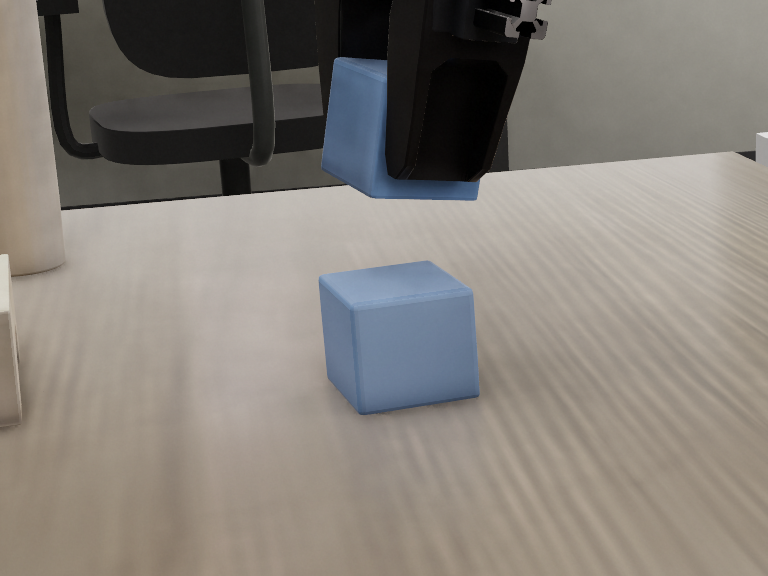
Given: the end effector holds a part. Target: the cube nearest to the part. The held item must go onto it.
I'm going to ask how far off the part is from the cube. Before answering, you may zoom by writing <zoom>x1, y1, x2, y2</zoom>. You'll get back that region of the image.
<zoom>260, 70, 560, 370</zoom>
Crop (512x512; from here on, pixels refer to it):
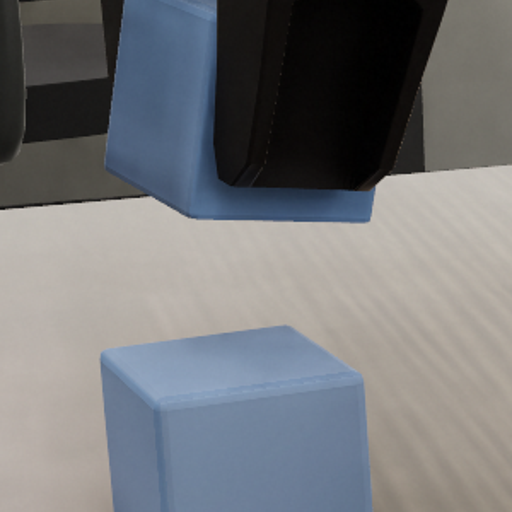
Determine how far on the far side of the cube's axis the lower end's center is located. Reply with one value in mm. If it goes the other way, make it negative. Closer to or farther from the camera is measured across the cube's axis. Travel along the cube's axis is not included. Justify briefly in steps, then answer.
Lower end at (235, 195), cube at (227, 358)
Gap along the axis ≈ 19.4 mm
Pushed straight on, it lands at (242, 329)
Its miss has a component of 28.4 px to the far side
Scale that way ≈ 1.86 px/mm
Offset = 28.4 / 1.86 = 15.3 mm
Final answer: 15.3
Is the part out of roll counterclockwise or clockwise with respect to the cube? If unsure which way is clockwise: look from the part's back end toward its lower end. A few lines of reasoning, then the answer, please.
Across its lower end, its midline runs from (142, 193) to (323, 197)
Matched to the cube, that would run from (137, 189) to (330, 201)
So it's rolled about 9° counterclockwise
Final answer: counterclockwise
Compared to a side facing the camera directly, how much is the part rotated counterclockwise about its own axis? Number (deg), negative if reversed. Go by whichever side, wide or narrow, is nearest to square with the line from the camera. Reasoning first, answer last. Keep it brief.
Across its lower end, its midline runs from (142, 193) to (323, 197)
Square to the camera, that would run from (133, 181) to (336, 209)
So it's rolled about 28° counterclockwise
Final answer: 28
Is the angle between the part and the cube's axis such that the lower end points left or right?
left
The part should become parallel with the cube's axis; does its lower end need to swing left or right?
right
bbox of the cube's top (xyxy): [96, 321, 365, 400]
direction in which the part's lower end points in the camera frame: [-0.13, 0.95, 0.27]
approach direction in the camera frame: [0.06, 0.96, 0.27]
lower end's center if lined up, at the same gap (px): (219, 219)
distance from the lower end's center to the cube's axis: 15.4 mm
